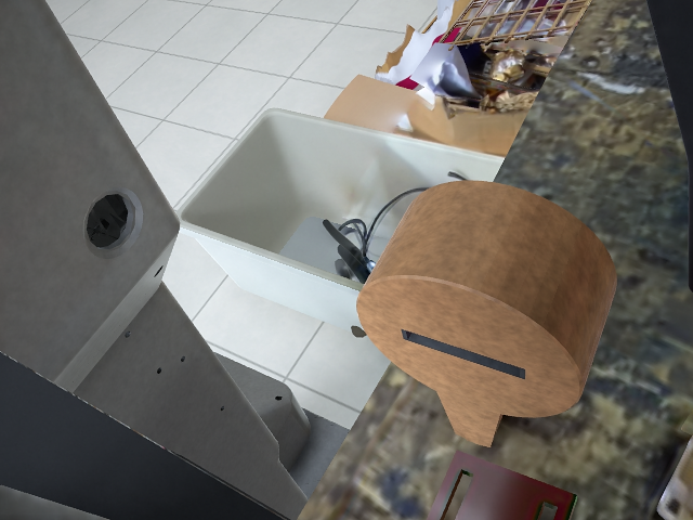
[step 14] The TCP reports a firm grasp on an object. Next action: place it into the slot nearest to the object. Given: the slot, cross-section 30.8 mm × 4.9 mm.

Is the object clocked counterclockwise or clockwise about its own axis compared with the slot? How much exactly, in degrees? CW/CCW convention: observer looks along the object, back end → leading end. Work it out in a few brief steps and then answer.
Across its leading end, its midline runs from [457, 451] to [577, 497]
Matched to the slot, that would run from [456, 449] to [576, 499]
So it's rolled about 6° counterclockwise
Answer: 6° counterclockwise

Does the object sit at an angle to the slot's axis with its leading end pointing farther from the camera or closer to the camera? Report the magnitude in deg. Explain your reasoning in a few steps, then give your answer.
Leading end at [514, 473]
10 mm back along its center line: [499, 513]
If it were straight, that would be at [499, 513]
The difference has a component of 0.1 px farther from the camera
At about 1.27 px/mm, that's 0.1 / 1.27 = 0.1 mm
Its back end leans asin(0.1 / 10) = 1° that way, so its leading end points closer to the camera
Answer: 1° closer

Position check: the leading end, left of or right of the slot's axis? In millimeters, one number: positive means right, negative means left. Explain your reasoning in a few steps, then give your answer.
Leading end at [514, 473], slot at [461, 353]
Gap along the axis ≈ 23.1 mm
Pushed straight in, it lands at [544, 389]
Its miss has a component of 91.0 px right
Scale that way ≈ 4.11 px/mm
Offset = 91.0 / 4.11 = 22.1 mm
Answer: +22.1

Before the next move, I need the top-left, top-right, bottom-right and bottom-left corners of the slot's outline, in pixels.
[405, 330], [519, 368], [519, 377], [407, 340]

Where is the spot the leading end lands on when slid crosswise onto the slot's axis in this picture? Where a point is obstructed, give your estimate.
[425, 432]
